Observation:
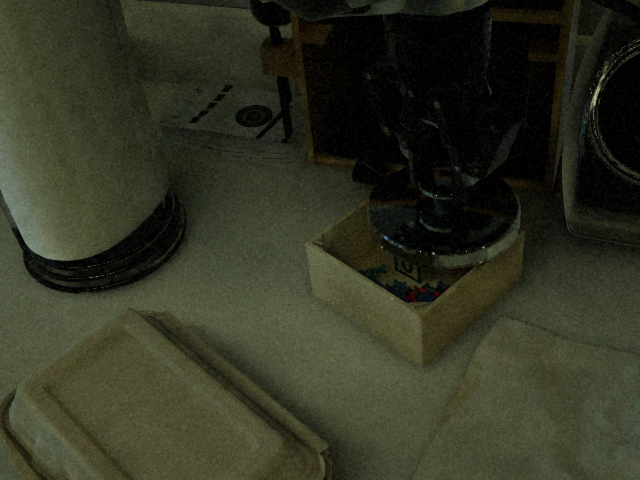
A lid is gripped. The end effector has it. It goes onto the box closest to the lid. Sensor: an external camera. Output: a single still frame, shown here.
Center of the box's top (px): (414, 236)
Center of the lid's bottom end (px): (442, 219)
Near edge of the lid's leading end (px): (444, 269)
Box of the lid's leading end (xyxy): [367, 175, 519, 269]
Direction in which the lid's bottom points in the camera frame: [0.07, 0.77, 0.63]
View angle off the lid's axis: 52°
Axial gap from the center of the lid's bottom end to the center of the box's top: 4.1 mm
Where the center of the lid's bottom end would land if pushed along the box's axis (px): (442, 222)
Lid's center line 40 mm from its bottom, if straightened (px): (442, 182)

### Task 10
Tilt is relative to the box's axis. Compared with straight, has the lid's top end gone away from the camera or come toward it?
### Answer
Away

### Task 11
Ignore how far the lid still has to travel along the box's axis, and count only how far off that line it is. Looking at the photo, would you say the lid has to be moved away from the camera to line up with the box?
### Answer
No

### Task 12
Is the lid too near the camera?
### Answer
No
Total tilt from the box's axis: 3°
